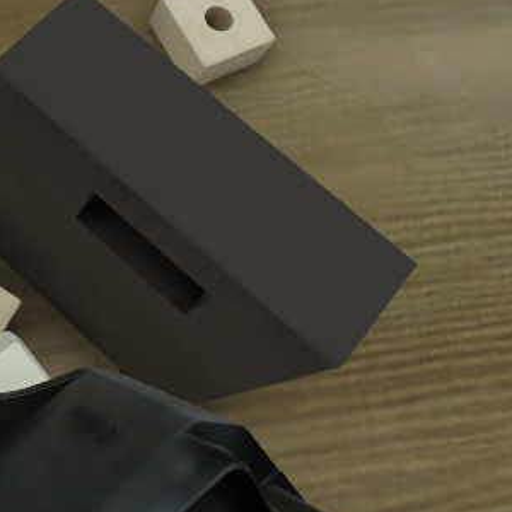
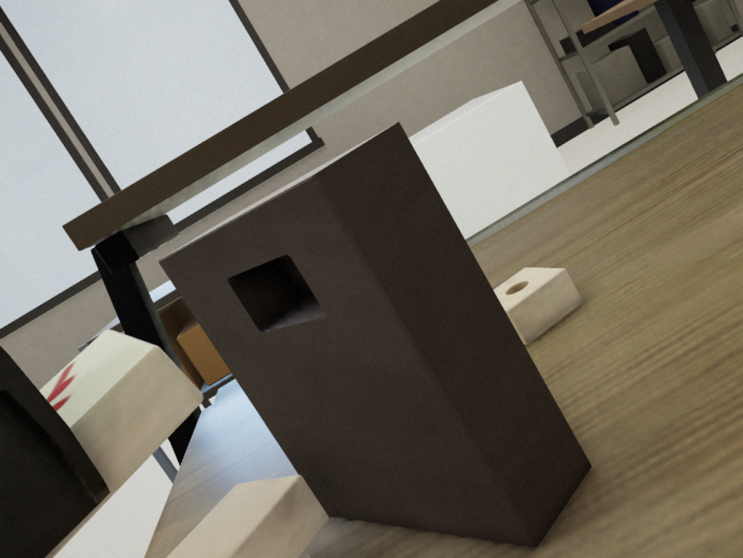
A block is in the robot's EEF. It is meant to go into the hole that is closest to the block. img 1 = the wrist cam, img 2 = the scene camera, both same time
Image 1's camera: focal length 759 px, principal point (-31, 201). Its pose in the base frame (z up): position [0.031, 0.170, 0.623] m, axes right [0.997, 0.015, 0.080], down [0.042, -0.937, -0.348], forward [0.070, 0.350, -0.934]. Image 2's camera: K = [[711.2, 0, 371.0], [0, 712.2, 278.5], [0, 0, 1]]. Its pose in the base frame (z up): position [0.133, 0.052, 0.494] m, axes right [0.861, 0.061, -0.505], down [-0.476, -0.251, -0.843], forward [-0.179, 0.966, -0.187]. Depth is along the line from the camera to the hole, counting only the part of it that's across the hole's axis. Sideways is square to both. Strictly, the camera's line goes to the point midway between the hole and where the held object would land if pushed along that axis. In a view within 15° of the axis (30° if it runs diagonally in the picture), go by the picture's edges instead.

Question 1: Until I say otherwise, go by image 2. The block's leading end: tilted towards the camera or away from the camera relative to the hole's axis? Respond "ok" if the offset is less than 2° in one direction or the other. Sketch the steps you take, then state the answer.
If it were straight, the block would be seen about 71° from end-on
It's seen about 79° from end-on
Its rear end leans 79 - 71 = 8° away from the camera, so its leading end points towards the camera
So: Towards
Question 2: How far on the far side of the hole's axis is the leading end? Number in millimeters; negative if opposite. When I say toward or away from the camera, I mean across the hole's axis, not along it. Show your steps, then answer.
Image 2: leading end at (156, 358), hole at (273, 296)
Image 1: leading end at (60, 390), hole at (140, 255)
Let g be the gap along the axis, d the offset away from image 2's camera, and s the offset downward in image 2
s ≈ -4.1 mm
In image 2 it looks 26.8 mm out along the axis: 0.88 g + 0.48 d + 0.01 s = 26.8
In image 1 it looks 6.1 mm across the axis (right is positive): -0.99 d + 0.12 s = 6.1
Solving: g = 34.1 mm, d = -6.7 mm
So: -6.7
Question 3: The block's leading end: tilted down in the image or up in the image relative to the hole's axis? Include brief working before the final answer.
Leading end at (156, 358)
20 mm back along its center line: (81, 432)
If it were straight, that would be at (71, 418)
The difference has a component of 17.5 px down in the image
At about 5.22 px/mm, that's 17.5 / 5.22 = 3.4 mm
Its rear end leans asin(3.4 / 20) = 10° that way, so its leading end points up in the image
So: Up
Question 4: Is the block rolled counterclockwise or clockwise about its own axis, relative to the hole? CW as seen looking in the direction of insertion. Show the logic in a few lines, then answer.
Across its leading end, its midline runs from (132, 332) to (179, 383)
Matched to the hole, that would run from (130, 332) to (181, 383)
So it's rolled about 11° clockwise
So: Clockwise
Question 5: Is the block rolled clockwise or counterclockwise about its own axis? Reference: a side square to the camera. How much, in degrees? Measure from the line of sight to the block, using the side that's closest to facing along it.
Clockwise, 21°
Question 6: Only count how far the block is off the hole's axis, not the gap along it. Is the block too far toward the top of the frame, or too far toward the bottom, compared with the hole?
Too far toward the top
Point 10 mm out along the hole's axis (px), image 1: (110, 287)
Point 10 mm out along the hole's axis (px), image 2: (243, 318)
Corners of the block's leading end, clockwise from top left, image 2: (107, 326), (161, 339), (211, 394), (152, 373)
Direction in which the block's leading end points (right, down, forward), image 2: [0.59, -0.67, 0.45]
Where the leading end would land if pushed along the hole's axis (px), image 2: (274, 274)
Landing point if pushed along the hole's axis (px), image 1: (169, 267)
